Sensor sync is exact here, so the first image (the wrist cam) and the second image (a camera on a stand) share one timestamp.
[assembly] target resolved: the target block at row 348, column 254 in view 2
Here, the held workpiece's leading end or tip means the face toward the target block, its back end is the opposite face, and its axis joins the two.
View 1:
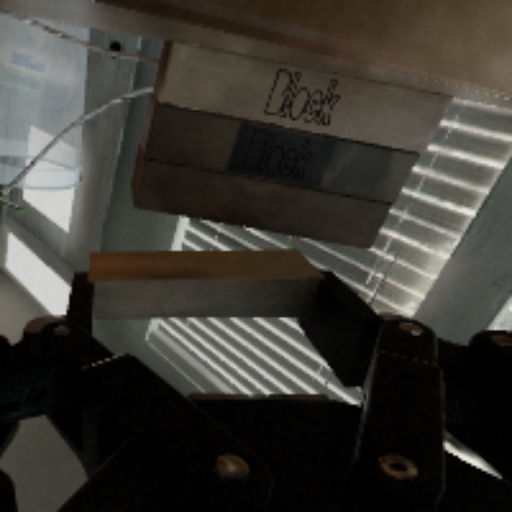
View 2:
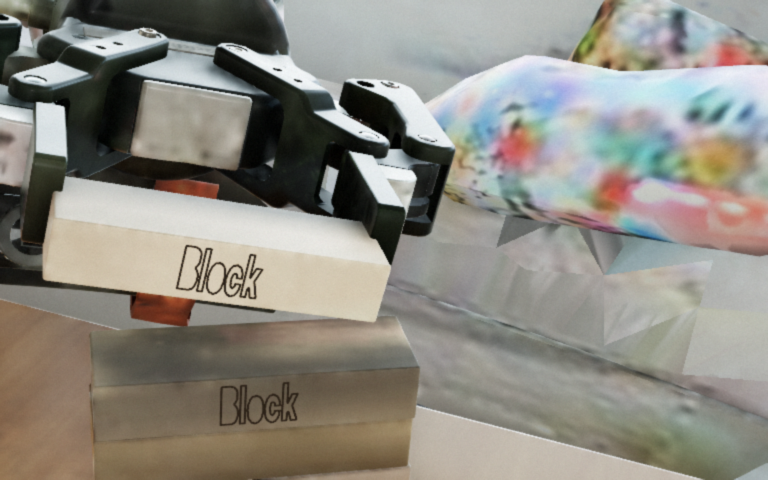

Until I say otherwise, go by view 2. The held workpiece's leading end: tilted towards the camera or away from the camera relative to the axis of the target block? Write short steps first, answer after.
If it were straight, the held workpiece would be seen about 61° from end-on
It's seen about 65° from end-on
Its back end leans 65 - 61 = 4° away from the camera, so its leading end points towards the camera
Final answer: towards

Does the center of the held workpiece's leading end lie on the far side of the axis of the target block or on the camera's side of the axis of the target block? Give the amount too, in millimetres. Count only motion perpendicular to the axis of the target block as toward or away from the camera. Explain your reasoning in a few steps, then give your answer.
View 2: leading end at (209, 278), target block at (254, 348)
View 1: leading end at (199, 263), target block at (243, 216)
Let g be the gap along the axis, d the offset away from view 2's camera, and s the offset to the right in view 2
s ≈ -10.8 mm
In view 2 it looks 15.7 mm out along the axis: 0.85 g + 0.53 d + 0.01 s = 15.7
In view 1 it looks -8.7 mm across the axis (right is positive): 0.47 d + 0.88 s = -8.7
Solving: g = 17.5 mm, d = 1.7 mm
Final answer: 1.7 mm to the far side

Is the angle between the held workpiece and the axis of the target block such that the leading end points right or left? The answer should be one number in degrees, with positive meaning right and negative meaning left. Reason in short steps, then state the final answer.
Leading end at (209, 278)
10 mm back along its center line: (218, 239)
If it were straight, that would be at (210, 239)
The difference has a component of 8.4 px right
At about 4.48 px/mm, that's 8.4 / 4.48 = 1.9 mm
Its back end leans asin(1.9 / 10) = 11° that way, so its leading end points left
Final answer: -11

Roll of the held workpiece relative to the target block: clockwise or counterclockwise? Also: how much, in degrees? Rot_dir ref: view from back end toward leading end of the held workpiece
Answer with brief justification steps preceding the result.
Across its leading end, its midline runs from (42, 255) to (364, 298)
Matched to the target block, that would run from (42, 256) to (363, 298)
So it's rolled about 0°
Final answer: 0 deg

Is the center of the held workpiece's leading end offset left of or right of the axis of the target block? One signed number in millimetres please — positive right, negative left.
-10.8

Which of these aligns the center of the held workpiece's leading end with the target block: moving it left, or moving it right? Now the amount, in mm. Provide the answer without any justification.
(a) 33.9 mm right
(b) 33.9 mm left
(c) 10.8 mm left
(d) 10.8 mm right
d

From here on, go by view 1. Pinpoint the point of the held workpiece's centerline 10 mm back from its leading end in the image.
(196, 289)

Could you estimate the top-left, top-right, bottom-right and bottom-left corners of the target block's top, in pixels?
(129, 185), (337, 222), (371, 250), (132, 208)

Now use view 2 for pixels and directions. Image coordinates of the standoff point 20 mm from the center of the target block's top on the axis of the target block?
(257, 273)

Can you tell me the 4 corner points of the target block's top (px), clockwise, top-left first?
(88, 329), (396, 313), (422, 367), (91, 388)

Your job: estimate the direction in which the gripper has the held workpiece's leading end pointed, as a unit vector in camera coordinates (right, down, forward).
[-0.26, 0.89, 0.37]

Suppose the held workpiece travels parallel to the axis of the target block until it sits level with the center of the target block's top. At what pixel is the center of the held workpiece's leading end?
(208, 344)

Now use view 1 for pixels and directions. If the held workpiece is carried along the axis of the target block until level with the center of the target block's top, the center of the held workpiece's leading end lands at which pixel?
(214, 213)

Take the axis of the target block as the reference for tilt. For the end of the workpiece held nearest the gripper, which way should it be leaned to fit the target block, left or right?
left

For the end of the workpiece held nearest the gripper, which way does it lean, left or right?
right
